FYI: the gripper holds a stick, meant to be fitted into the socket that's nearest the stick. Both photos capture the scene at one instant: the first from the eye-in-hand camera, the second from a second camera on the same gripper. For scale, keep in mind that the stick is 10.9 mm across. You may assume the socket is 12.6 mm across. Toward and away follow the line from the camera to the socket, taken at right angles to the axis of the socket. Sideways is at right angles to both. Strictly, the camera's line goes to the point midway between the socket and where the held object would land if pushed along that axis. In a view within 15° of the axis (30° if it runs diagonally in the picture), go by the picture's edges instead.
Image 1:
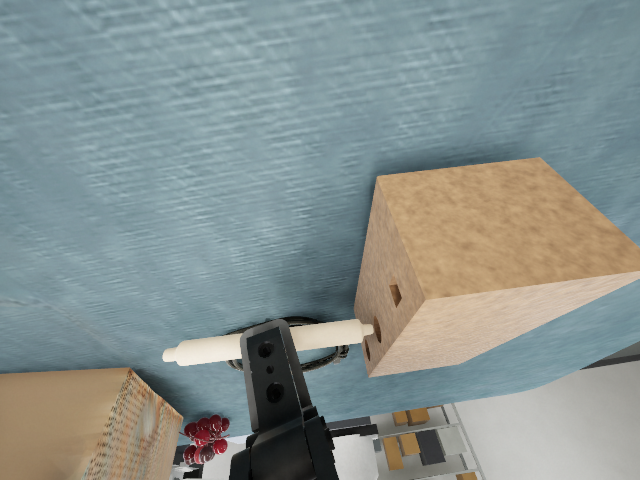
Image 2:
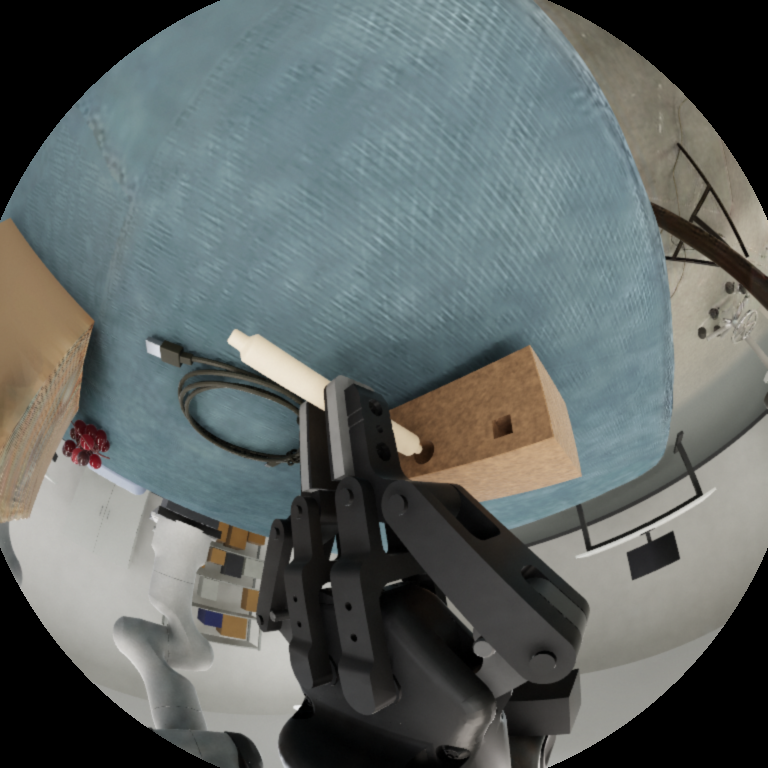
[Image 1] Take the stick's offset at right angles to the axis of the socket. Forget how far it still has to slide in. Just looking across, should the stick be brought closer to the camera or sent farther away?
closer
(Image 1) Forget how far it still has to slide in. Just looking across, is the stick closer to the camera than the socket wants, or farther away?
farther away
